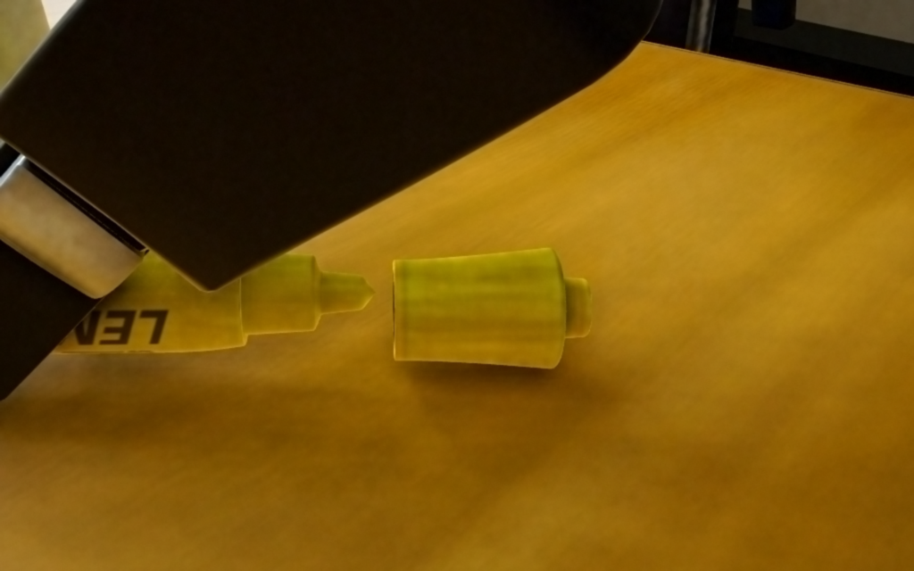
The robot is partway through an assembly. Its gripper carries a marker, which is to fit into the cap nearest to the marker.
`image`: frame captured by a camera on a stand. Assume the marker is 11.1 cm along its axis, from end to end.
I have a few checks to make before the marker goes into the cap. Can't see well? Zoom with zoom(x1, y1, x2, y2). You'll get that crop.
zoom(110, 200, 420, 510)
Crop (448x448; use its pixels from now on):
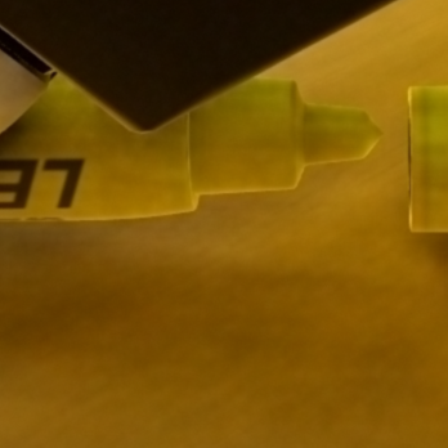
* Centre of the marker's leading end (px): (383,133)
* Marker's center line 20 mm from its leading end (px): (186,134)
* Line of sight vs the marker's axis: 88°
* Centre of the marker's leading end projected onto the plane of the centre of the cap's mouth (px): (410,133)
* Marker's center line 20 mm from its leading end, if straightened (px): (187,135)
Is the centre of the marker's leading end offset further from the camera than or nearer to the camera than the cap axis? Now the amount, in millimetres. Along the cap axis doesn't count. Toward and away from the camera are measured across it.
Hard to tell from this view: probably between 8.0 mm nearer and 16.0 mm further. I'd look again from closer, or from another side.
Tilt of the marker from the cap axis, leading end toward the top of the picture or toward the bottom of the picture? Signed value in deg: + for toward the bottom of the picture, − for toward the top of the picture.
0
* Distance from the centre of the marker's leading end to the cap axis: 3.6 mm
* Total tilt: 2°
